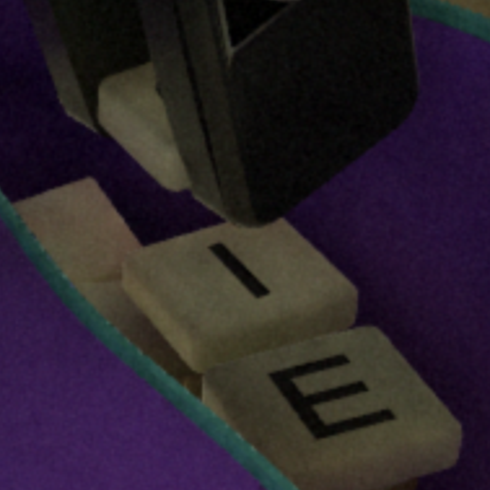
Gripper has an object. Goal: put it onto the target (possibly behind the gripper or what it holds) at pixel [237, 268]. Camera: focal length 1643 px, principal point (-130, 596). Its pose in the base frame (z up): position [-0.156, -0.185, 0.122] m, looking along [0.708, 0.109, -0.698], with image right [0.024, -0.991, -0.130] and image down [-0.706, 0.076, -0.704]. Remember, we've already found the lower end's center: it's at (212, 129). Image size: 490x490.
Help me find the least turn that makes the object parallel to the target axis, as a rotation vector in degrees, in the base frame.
[-3, -2, 0]

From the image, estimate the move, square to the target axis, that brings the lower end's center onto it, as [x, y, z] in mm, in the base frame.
[4.3, -3.4, 0.0]

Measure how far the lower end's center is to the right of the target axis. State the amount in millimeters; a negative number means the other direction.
-2.8

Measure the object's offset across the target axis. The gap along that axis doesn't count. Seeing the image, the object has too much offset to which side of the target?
The left

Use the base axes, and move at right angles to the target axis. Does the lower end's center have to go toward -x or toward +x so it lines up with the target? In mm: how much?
+x, 4.3 mm

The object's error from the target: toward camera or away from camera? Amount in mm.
Toward camera, 4.8 mm.

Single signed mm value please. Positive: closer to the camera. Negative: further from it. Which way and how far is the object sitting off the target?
4.8

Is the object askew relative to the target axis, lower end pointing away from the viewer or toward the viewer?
Toward

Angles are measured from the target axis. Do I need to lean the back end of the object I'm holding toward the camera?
Yes.

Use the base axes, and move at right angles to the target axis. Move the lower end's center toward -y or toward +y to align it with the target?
-y

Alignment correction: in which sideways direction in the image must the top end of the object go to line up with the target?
Left

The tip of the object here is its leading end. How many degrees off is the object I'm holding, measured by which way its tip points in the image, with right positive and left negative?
-2.7°

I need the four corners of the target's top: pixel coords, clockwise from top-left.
(117, 250), (274, 201), (365, 288), (197, 342)

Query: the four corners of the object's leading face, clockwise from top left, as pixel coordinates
(81, 110), (253, 69), (352, 150), (168, 197)

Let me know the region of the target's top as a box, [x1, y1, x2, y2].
[117, 201, 365, 342]

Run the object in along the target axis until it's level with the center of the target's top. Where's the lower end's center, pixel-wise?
(210, 295)
